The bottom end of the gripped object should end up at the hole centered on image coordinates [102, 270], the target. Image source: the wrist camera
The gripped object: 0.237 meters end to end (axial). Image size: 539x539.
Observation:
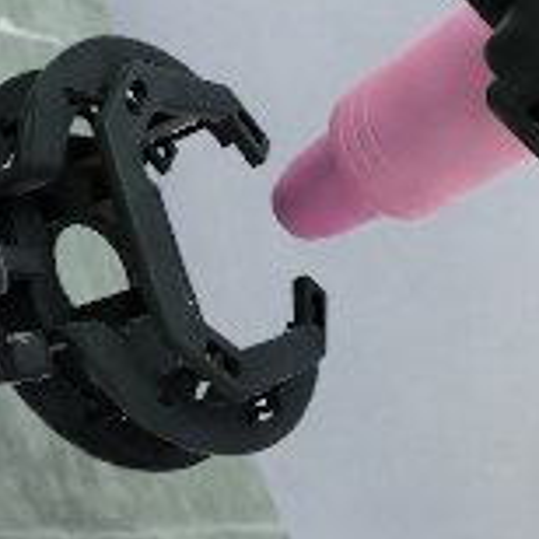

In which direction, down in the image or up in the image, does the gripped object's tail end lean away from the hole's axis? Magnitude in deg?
6.4° up

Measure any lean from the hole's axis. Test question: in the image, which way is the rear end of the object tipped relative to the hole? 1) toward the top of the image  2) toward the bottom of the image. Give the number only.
1

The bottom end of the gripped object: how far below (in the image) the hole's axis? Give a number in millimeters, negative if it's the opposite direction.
+2

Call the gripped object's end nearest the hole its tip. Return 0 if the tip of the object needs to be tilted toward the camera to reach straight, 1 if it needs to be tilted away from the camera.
0

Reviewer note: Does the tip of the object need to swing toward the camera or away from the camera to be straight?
The tip needs to swing 20.6° toward the camera.

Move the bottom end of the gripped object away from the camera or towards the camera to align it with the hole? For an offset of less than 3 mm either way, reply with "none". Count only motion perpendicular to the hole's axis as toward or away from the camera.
towards
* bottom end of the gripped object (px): (298, 208)
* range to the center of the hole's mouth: 27.1 cm
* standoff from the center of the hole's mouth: 57 mm
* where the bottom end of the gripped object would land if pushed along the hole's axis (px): (125, 271)
